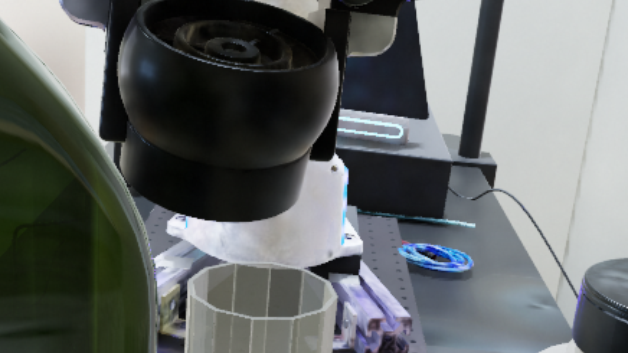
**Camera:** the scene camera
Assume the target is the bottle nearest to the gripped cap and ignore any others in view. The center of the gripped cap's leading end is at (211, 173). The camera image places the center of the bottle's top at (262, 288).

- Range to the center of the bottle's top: 25.9 cm
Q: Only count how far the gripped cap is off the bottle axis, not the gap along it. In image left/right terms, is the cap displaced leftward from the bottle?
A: Yes
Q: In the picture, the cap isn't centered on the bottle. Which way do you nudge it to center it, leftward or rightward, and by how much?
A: Rightward, 15.3 mm
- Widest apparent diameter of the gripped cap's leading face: 183 px
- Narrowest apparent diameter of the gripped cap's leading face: 89 px
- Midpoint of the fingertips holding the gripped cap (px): (214, 155)
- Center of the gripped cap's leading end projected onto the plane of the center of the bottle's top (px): (205, 291)
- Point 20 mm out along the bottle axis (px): (267, 219)
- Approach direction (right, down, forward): [-0.07, 0.94, 0.34]
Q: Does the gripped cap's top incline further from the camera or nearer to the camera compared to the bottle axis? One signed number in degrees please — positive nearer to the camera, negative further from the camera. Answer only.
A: 13
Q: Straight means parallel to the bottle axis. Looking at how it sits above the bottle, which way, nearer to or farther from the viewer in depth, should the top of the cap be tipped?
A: Away from the viewer
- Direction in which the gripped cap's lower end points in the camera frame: [-0.18, 0.82, 0.54]
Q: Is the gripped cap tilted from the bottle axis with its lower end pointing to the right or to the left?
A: Left
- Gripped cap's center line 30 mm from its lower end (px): (230, 65)
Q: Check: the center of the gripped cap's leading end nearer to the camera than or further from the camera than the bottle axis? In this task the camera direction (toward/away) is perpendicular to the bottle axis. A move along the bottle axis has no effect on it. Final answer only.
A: Nearer
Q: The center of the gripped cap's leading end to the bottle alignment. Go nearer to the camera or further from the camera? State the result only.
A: Further
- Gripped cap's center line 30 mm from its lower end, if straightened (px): (217, 56)
